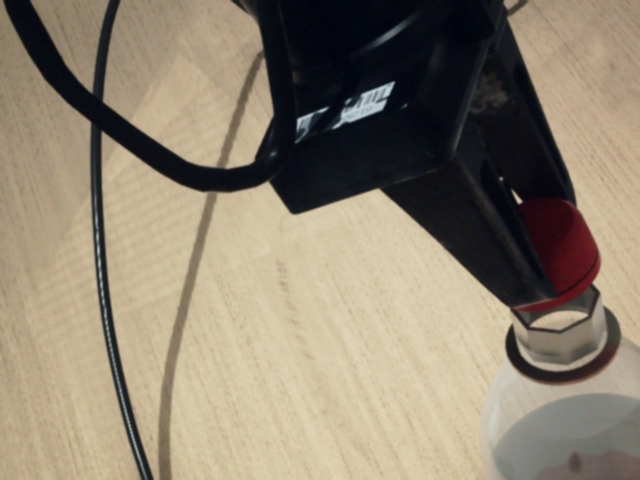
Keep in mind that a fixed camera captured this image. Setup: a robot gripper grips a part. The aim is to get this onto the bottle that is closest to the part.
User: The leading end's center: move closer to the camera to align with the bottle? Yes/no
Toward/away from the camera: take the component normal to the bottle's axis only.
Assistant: yes

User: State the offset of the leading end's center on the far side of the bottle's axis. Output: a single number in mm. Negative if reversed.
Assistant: +5.9

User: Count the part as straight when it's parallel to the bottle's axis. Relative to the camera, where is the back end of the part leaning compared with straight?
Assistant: Away from the camera

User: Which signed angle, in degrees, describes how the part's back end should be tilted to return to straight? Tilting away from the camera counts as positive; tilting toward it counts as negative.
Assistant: -7°
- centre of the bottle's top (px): (554, 300)
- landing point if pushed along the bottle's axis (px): (551, 286)

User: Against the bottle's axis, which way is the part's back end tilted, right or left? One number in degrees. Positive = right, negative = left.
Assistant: -10
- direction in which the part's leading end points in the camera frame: [0.40, 0.73, 0.55]
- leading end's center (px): (548, 273)
